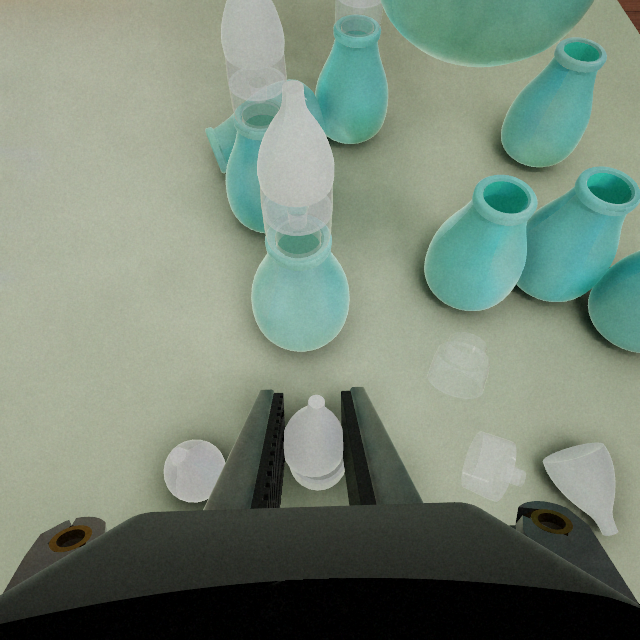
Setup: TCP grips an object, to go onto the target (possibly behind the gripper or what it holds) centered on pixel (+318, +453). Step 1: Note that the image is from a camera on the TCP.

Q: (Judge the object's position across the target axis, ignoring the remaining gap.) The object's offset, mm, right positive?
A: -2 mm
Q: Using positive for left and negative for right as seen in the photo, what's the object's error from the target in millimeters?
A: +2 mm
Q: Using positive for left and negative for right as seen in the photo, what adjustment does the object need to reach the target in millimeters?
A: -2 mm
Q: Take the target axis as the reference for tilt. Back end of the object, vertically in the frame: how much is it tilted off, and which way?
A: 15.3°, up
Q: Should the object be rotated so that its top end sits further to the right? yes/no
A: no
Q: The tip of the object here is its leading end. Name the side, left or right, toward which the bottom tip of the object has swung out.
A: left
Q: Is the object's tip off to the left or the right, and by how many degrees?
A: The left, 1.9°
